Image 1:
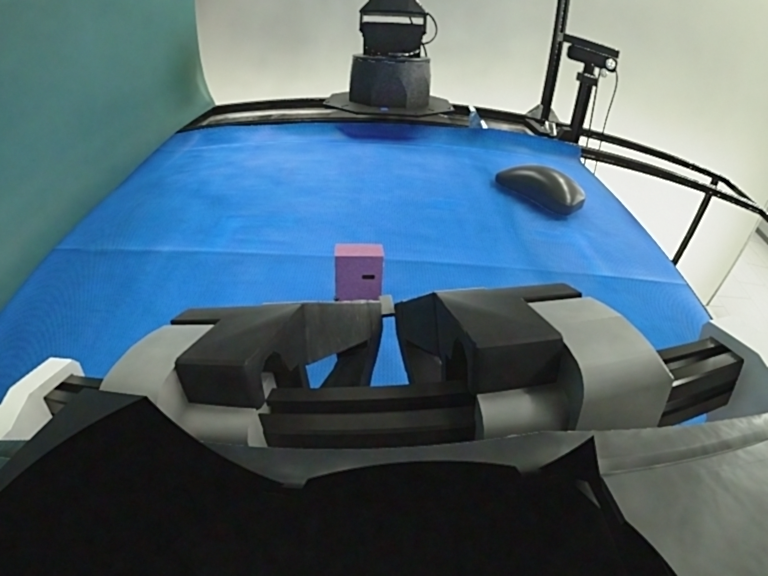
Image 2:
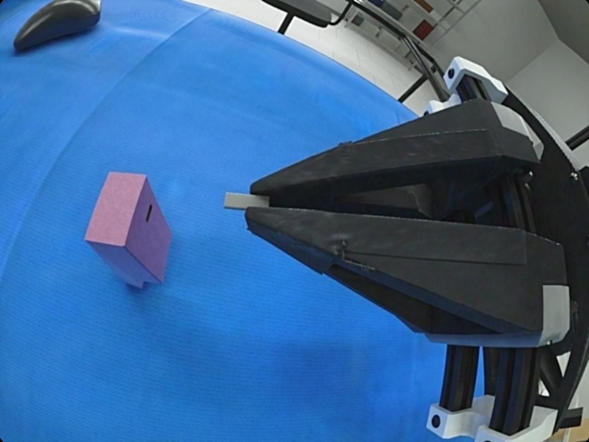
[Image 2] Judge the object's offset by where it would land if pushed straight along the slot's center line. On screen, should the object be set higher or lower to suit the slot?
lower
